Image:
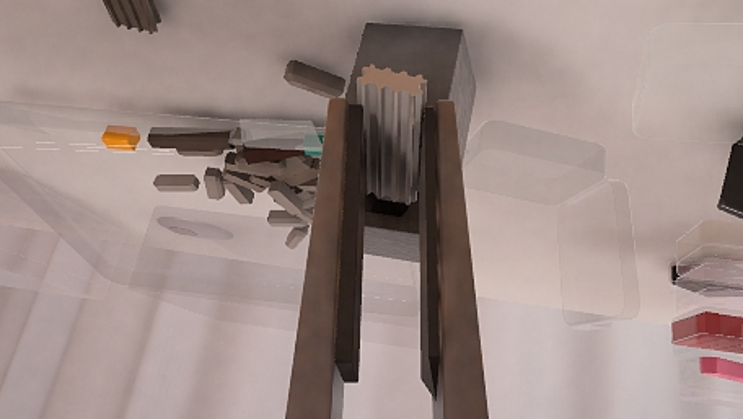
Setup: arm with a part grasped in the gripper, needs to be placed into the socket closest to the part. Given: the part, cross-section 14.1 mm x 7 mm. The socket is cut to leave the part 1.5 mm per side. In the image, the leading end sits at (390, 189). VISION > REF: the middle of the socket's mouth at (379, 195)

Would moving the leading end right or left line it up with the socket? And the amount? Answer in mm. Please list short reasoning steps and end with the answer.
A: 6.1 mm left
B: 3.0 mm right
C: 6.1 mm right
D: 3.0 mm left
Leading end at (390, 189), socket at (379, 195)
Gap along the axis ≈ 12.4 mm
Pushed straight in, it lands at (401, 204)
Its miss has a component of 22.2 px right
Scale that way ≈ 3.65 px/mm
Offset = 22.2 / 3.65 = 6.1 mm
Answer: A
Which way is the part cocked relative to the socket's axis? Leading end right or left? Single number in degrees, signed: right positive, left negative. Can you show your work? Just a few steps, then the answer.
Leading end at (390, 189)
30 mm back along its center line: (391, 100)
If it were straight, that would be at (357, 141)
The difference has a component of 29.8 px right
At about 4.61 px/mm, that's 29.8 / 4.61 = 6.5 mm
Its tail end leans asin(6.5 / 30) = 13° that way, so its leading end points left
Answer: -13
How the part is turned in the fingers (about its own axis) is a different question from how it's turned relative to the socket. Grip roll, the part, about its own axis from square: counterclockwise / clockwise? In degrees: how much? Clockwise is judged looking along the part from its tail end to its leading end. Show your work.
Across its leading end, its midline runs from (363, 182) to (418, 195)
Square in the fingers, that would run from (362, 188) to (419, 189)
So it's rolled about 17° clockwise
Answer: Clockwise, 17°
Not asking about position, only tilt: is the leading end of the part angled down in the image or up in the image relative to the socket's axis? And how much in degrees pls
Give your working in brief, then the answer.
Leading end at (390, 189)
30 mm back along its center line: (391, 100)
If it were straight, that would be at (357, 141)
The difference has a component of 43.3 px up in the image
At about 4.28 px/mm, that's 43.3 / 4.28 = 10.1 mm
Its tail end leans asin(10.1 / 30) = 20° that way, so its leading end points down in the image
Answer: Down, 20°
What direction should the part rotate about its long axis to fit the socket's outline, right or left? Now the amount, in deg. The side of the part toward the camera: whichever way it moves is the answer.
Right, 2°
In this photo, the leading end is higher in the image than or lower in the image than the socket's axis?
Lower
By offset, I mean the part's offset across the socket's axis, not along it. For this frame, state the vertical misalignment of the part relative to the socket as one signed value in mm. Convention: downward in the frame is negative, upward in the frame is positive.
-2.9 mm
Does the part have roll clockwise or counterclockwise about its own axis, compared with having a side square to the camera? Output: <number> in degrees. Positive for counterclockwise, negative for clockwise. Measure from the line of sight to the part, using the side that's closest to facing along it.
-17
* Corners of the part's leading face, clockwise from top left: (368, 172), (421, 185), (414, 206), (359, 192)
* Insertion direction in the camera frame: [0.18, 0.44, 0.88]
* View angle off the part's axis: 39°
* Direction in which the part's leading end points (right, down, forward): [-0.04, 0.72, 0.69]
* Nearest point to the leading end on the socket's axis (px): (367, 179)
